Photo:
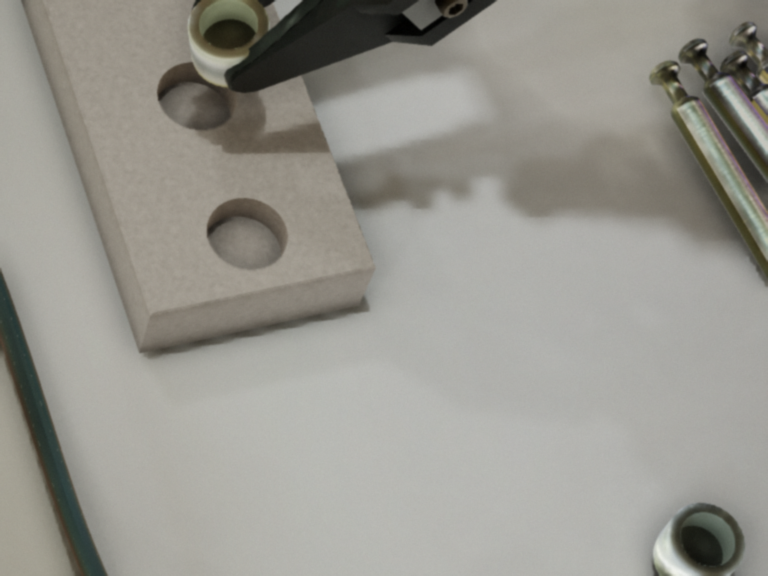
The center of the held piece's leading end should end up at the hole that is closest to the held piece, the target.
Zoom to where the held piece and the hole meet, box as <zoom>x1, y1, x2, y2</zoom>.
<zoom>120, 0, 330, 210</zoom>
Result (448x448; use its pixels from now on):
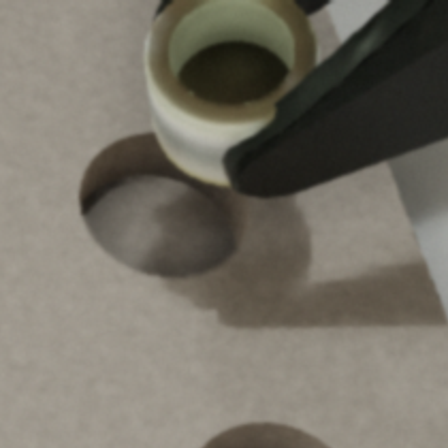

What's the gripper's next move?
Tilt the held piece's tail end 11° to the right and 4° away from the viewer, pivoting on its lower end. Shift the held piece 4.2 mm to the left and 1.0 mm away from the viewer. Then guide it straight in.
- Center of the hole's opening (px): (164, 204)
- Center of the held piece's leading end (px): (236, 125)
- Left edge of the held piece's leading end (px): (156, 110)
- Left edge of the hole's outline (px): (81, 180)
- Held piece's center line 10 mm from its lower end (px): (232, 62)

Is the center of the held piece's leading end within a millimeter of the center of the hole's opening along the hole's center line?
No
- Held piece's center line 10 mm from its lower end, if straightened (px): (255, 60)
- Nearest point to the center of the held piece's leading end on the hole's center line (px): (192, 103)
